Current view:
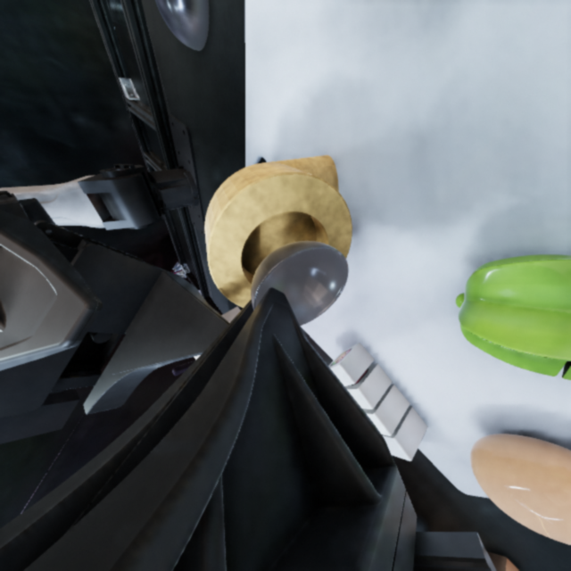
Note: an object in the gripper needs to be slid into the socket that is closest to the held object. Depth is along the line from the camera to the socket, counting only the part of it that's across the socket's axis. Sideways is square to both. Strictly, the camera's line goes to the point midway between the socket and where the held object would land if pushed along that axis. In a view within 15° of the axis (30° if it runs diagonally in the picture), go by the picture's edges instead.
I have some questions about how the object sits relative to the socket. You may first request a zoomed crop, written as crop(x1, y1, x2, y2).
crop(200, 190, 360, 350)
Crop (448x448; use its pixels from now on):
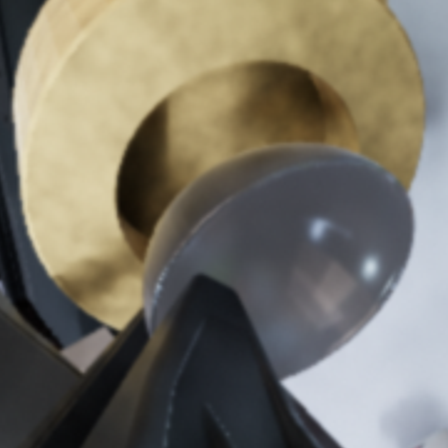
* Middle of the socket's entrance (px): (245, 189)
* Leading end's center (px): (231, 210)
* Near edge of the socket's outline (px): (176, 85)
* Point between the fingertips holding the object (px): (185, 299)
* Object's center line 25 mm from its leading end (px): (289, 287)
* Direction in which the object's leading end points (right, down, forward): [-0.41, -0.61, 0.67]
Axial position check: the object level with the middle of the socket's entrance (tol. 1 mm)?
Yes
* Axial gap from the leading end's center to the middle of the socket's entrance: 0.7 mm
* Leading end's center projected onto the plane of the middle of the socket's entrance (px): (230, 208)
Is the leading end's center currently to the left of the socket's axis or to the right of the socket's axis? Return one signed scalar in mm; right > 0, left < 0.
-4.6
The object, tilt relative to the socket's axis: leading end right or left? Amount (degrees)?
Left, 2.2°
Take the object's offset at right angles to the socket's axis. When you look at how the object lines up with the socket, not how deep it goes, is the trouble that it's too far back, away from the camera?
Yes
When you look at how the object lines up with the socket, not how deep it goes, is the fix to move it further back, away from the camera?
No
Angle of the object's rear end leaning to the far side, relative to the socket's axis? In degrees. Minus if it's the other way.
5.2
